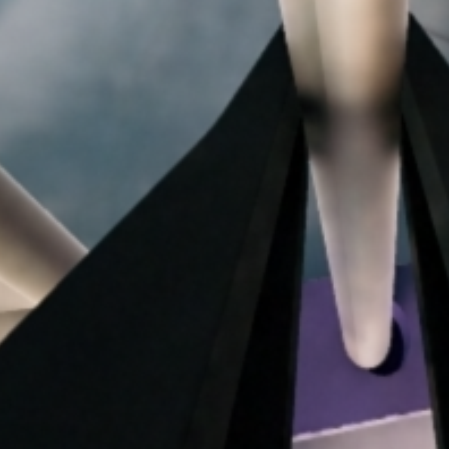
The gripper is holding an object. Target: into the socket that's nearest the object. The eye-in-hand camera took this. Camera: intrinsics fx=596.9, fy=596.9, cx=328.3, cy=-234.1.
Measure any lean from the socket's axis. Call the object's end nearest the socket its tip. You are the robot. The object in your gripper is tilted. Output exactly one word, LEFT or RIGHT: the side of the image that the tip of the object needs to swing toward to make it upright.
LEFT

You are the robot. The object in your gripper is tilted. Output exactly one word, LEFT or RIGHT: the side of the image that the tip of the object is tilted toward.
RIGHT

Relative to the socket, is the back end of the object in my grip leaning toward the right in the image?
No

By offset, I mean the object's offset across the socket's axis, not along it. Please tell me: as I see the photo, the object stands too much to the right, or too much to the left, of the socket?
Too much to the left

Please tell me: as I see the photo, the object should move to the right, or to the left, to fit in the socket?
To the right

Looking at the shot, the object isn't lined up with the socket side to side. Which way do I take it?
Right

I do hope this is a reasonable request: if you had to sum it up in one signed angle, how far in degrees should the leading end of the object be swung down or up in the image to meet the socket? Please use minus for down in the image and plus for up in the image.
+3°

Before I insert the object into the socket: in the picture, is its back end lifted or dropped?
Lifted
